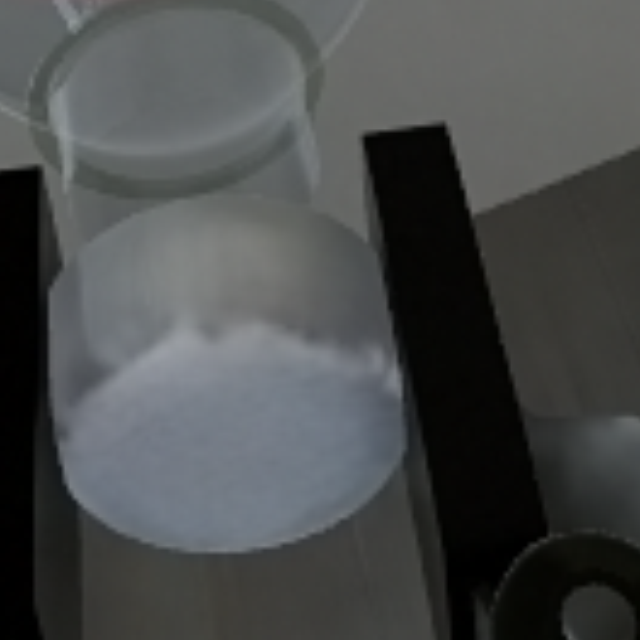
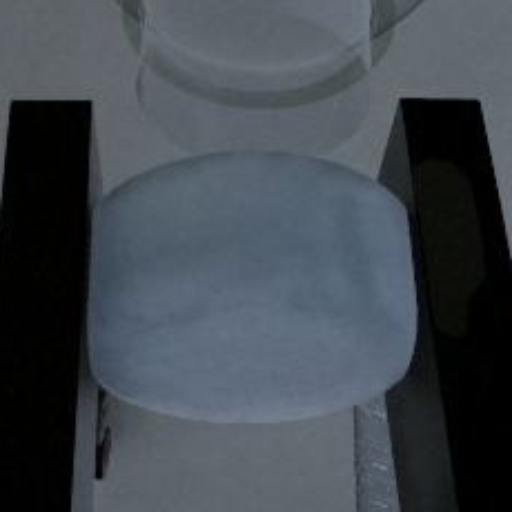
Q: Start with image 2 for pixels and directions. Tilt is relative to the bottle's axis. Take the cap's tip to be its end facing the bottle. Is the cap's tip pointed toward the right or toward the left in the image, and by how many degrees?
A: Toward the left, 4°

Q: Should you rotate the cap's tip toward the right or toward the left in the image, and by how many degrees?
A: Toward the right, 4°

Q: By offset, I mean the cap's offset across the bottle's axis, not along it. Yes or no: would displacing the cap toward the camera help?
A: Yes

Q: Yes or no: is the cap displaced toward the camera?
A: No

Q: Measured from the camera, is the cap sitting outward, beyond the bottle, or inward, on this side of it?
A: Outward

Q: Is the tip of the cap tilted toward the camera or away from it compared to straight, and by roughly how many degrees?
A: Toward the camera, 5°
